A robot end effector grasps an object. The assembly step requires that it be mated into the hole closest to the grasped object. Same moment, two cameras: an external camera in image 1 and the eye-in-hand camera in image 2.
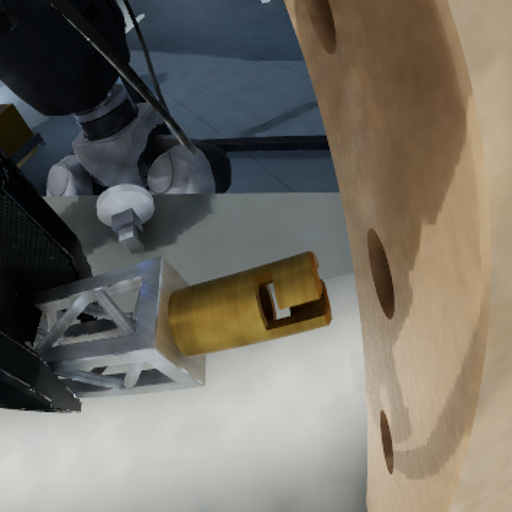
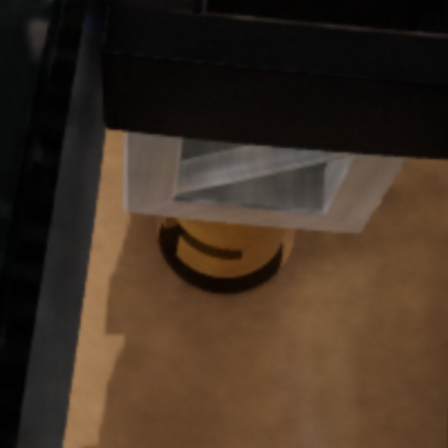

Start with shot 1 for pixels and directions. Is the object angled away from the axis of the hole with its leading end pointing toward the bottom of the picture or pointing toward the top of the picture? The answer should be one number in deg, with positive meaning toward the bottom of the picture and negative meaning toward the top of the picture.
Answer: -3

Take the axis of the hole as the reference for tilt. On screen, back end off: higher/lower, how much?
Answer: Lower, 3°

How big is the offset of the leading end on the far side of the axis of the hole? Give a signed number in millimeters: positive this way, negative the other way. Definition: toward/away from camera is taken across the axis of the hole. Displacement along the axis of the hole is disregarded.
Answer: -1.9

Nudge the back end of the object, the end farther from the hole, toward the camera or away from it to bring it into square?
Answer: Toward the camera

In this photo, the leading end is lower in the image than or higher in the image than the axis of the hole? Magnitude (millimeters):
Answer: 0.4 mm higher

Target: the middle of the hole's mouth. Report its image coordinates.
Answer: (380, 273)

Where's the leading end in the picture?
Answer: (323, 286)

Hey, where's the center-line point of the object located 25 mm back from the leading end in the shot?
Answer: (206, 317)

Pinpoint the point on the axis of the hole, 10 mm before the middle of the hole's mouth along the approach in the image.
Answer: (332, 286)

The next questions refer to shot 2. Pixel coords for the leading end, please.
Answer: (224, 221)

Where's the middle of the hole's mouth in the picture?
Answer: (225, 227)

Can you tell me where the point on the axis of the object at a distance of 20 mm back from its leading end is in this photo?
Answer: (241, 159)

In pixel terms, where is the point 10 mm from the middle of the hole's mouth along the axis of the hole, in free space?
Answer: (230, 211)

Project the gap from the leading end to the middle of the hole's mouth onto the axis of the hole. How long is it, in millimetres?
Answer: 11.9 mm

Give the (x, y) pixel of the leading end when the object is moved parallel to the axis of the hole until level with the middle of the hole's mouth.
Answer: (219, 239)

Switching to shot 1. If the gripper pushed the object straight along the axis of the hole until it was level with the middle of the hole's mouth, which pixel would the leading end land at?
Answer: (381, 271)

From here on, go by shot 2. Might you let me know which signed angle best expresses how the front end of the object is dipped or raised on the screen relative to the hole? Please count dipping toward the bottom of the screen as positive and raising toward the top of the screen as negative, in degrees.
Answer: +7°

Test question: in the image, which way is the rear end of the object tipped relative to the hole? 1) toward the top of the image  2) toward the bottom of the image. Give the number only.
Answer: 1
